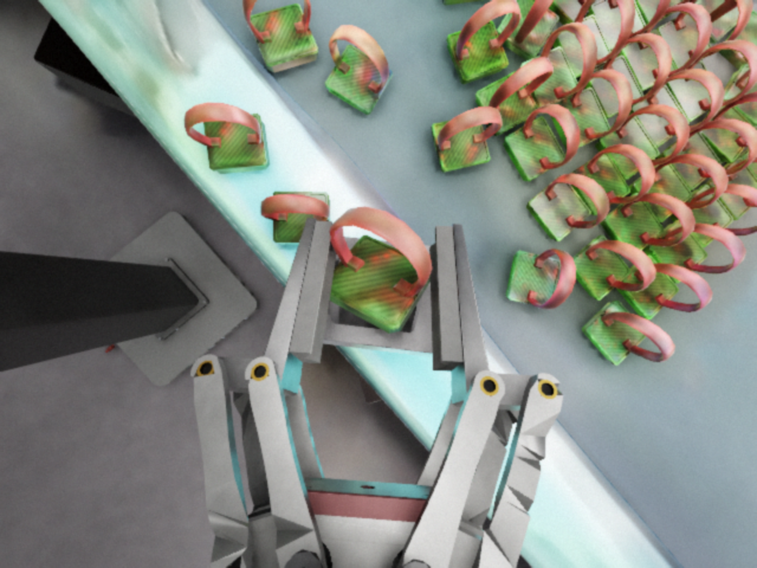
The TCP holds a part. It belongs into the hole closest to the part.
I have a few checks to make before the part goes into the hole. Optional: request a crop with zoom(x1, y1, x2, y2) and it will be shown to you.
zoom(280, 170, 490, 380)
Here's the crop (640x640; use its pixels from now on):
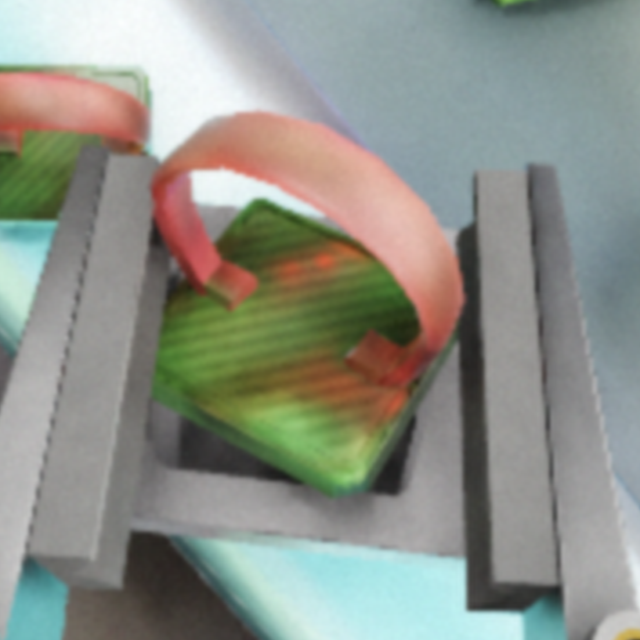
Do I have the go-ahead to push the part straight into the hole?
Not yet. Tilt the part's tail end 2.3° left and 16.2° to the near side, pivoting on its leading end. Roll it 23.7° counterclockwise, as seen from its tail end. Shift the part 1.3 mm left. Then push it straight in.
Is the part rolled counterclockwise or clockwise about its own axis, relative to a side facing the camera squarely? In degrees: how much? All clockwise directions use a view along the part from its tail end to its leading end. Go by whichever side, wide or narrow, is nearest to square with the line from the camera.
clockwise, 31.4°
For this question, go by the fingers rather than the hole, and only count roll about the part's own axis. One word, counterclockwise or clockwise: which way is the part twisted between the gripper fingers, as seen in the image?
clockwise
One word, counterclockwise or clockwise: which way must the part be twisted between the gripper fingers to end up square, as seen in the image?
counterclockwise
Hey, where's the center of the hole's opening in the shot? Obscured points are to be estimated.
(294, 364)
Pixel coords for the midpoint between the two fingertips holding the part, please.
(316, 184)
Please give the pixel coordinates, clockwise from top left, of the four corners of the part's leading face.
(255, 226), (468, 324), (356, 512), (125, 384)
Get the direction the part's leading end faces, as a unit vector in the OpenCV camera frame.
[0.01, 0.54, 0.84]
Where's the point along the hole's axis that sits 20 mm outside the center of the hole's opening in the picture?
(290, 331)
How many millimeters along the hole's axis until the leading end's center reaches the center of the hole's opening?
Hard to tell at this size: probably 4 to 21 mm. A closer look would help.
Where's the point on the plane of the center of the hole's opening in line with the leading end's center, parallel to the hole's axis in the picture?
(301, 365)
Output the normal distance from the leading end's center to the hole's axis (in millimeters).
1.3 mm
